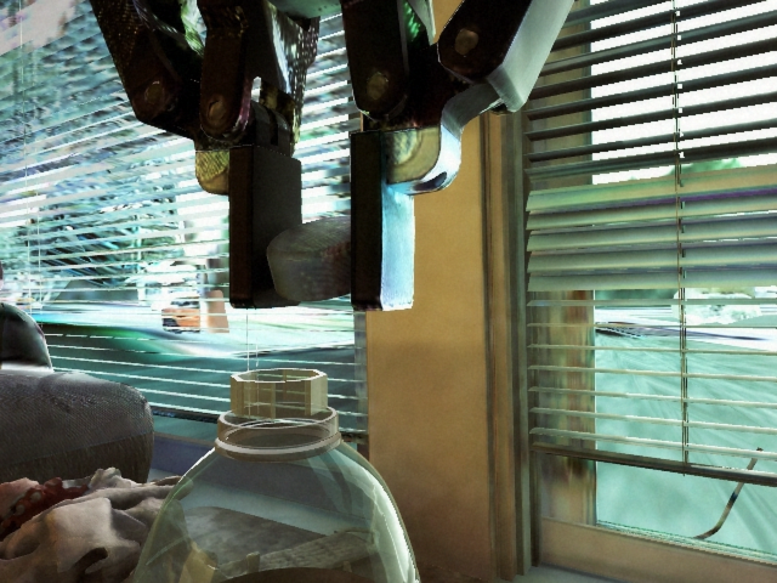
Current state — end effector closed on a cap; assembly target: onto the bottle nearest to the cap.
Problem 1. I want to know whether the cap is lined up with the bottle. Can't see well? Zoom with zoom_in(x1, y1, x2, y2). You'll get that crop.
zoom_in(150, 150, 450, 450)
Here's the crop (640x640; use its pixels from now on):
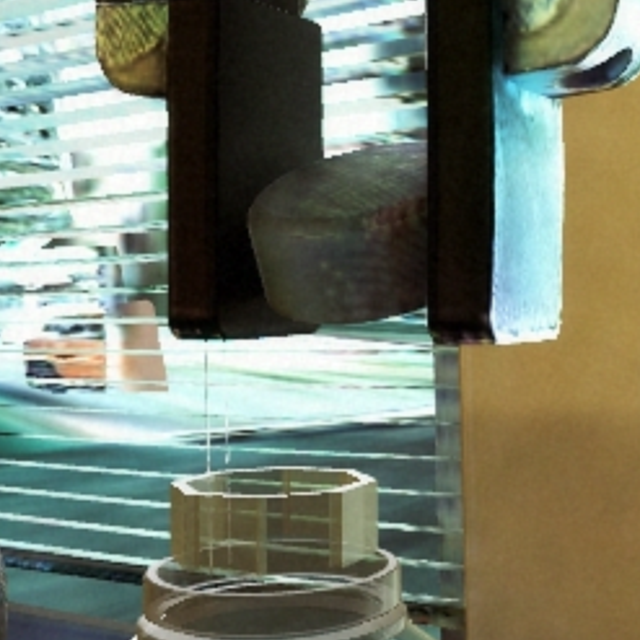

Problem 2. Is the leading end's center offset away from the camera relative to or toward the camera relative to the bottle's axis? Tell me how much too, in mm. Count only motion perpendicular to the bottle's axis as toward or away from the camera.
Away, 6 mm

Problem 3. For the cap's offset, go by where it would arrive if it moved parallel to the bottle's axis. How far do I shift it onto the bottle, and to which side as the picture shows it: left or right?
12 mm to the left

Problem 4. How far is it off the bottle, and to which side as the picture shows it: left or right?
12 mm to the right

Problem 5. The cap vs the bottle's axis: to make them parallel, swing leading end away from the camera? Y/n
No

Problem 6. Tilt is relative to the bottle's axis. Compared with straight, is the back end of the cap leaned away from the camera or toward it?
Toward the camera

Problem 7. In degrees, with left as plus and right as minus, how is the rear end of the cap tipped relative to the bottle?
+14°

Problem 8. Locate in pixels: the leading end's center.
[384, 269]

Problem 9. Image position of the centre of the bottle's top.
[274, 480]

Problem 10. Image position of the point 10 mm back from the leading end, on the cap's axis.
[364, 186]

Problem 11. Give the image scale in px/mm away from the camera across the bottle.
1.5

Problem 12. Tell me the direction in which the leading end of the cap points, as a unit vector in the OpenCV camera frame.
[0.18, 0.89, 0.42]

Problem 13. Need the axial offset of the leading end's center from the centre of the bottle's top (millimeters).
23 mm

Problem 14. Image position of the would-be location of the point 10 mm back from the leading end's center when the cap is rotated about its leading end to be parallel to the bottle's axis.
[384, 180]

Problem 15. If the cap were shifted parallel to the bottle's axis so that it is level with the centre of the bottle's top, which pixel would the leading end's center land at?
[385, 469]

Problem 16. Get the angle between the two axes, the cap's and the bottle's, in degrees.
27 degrees
